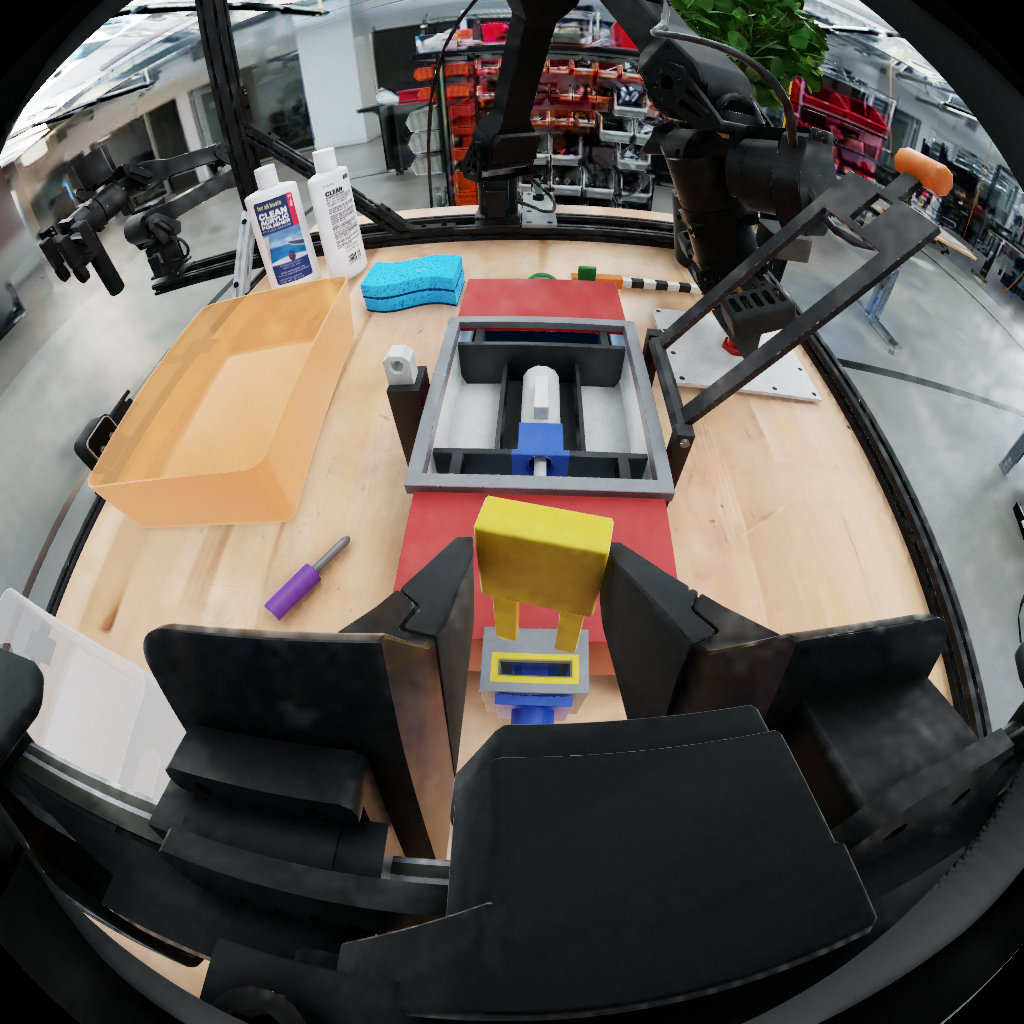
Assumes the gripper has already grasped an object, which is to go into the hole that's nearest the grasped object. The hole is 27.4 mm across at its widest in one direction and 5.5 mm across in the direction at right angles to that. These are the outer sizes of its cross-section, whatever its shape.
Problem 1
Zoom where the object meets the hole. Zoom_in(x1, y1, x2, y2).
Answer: zoom_in(400, 450, 670, 720)
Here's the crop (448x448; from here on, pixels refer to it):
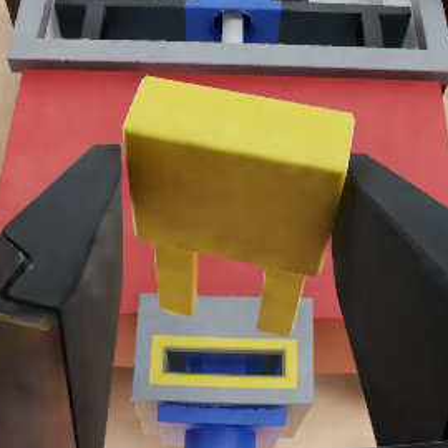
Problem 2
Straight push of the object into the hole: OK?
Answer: No. Swing the object's tail end 7° toward the camera, pivoting on its bottom. Roll it 12° counterclockwise, as seen from its tail end. Then guide it straight in.
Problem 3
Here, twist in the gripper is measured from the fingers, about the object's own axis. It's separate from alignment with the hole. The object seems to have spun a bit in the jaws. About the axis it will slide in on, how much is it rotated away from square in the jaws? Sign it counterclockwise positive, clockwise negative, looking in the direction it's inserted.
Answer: -15°
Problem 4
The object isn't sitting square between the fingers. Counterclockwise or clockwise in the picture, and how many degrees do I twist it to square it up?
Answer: Counterclockwise, 15°
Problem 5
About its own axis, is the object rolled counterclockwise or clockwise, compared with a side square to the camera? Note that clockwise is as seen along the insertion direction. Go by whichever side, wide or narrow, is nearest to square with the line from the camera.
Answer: clockwise
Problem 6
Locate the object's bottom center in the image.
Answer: (226, 322)
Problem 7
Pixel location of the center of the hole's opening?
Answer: (224, 362)
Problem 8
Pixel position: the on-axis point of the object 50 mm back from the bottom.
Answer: (237, 169)
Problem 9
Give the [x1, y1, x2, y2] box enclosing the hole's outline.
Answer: [162, 346, 285, 377]
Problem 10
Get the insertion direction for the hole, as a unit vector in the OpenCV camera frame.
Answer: [0.02, 0.58, 0.82]
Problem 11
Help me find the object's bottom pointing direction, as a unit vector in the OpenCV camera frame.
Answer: [0.01, 0.67, 0.74]
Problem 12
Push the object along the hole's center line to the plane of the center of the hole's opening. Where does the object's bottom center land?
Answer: (222, 363)
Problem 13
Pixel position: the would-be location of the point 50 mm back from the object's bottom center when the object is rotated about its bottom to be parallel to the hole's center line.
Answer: (234, 206)
